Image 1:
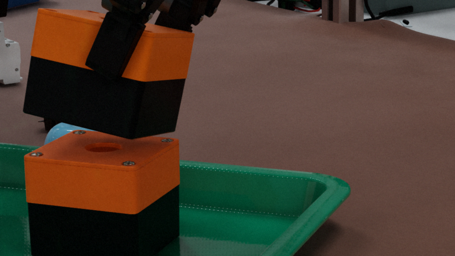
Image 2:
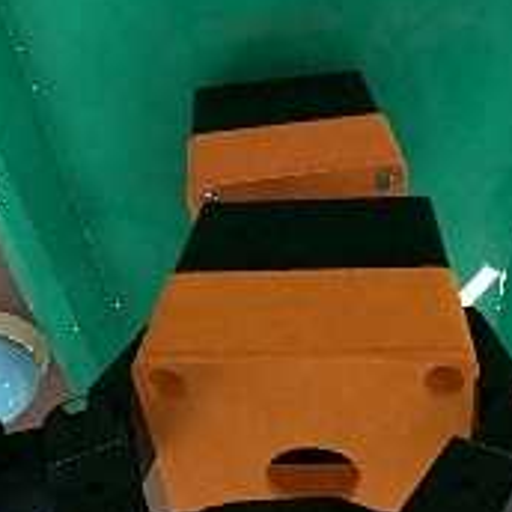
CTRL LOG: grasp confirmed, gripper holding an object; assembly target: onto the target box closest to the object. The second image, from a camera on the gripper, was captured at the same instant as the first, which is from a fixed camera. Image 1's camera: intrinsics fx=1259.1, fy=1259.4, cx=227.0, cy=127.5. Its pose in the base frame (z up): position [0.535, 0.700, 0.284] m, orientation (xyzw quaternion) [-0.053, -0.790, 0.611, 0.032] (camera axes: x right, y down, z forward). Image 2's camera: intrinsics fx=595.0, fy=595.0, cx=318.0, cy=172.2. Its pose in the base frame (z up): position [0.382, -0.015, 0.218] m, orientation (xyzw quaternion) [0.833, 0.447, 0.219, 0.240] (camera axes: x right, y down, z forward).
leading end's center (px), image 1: x=100, y=122
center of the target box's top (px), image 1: x=103, y=147
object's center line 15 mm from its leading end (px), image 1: x=104, y=99
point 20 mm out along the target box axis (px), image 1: x=101, y=116
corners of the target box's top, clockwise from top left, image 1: x=20, y=156, x=74, y=128, x=181, y=138, x=134, y=167
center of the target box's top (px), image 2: x=305, y=261
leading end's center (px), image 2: x=321, y=295
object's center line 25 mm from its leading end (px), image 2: x=318, y=352
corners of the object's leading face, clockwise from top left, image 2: x=198, y=200, x=432, y=193, x=425, y=375, x=231, y=378
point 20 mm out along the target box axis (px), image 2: x=313, y=305
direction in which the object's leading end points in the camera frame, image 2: [0.04, -0.49, 0.87]
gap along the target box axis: 17.0 mm
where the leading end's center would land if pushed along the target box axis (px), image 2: x=313, y=259
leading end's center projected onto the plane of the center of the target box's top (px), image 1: x=101, y=148
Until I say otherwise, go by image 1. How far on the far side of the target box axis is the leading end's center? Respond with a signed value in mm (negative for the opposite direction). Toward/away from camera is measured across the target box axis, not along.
-3.0
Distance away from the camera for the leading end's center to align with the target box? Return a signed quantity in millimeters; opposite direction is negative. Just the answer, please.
3.0
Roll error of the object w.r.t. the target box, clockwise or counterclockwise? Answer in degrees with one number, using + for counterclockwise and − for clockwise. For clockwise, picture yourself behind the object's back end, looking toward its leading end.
0
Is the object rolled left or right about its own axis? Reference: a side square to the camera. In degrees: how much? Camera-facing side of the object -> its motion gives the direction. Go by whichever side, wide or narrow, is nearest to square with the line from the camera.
24 degrees left
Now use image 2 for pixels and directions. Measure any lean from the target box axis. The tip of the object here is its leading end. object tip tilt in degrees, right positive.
9
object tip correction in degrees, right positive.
-9
